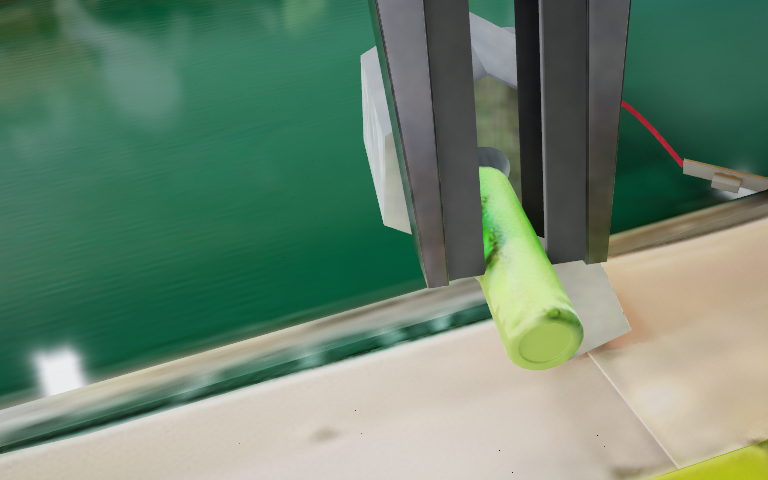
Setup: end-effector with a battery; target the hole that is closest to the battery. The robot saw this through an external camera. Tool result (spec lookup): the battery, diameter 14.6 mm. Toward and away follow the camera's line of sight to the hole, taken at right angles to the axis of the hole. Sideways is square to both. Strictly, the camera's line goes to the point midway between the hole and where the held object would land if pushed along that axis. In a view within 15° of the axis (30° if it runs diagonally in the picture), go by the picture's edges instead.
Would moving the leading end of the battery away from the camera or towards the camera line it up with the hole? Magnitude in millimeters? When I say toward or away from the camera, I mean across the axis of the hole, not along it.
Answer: Towards, 4 mm
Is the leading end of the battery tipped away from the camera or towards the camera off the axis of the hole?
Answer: Away
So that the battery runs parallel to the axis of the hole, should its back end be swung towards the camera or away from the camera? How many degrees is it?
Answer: Away, 4 degrees
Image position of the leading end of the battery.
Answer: (479, 191)
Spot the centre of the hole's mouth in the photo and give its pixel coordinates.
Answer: (478, 173)
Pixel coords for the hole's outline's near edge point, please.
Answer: (468, 149)
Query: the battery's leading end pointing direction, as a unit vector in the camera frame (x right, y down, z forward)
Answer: [-0.13, -0.59, 0.80]
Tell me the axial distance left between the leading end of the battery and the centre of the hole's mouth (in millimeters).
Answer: 2 mm
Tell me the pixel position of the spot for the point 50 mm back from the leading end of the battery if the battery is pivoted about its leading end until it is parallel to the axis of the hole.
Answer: (545, 349)
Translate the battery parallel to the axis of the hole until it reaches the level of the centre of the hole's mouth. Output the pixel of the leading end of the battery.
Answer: (477, 187)
